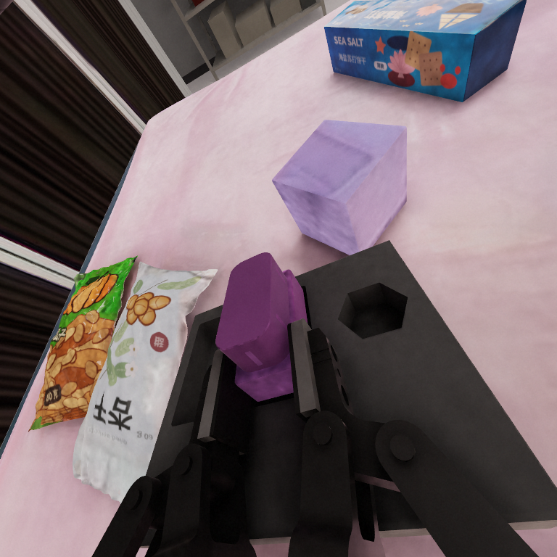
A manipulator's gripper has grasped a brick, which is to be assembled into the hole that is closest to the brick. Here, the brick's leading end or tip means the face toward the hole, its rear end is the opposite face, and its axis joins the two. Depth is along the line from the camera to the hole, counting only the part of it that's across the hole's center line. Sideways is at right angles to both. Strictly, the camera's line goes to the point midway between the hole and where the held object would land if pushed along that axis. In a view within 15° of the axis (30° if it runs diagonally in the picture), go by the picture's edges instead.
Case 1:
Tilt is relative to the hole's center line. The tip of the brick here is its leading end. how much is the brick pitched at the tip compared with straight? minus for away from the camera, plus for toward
+2°
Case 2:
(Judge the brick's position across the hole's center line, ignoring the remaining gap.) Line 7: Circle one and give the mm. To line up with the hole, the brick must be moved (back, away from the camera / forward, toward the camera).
Back, away from the camera, 1.6 mm
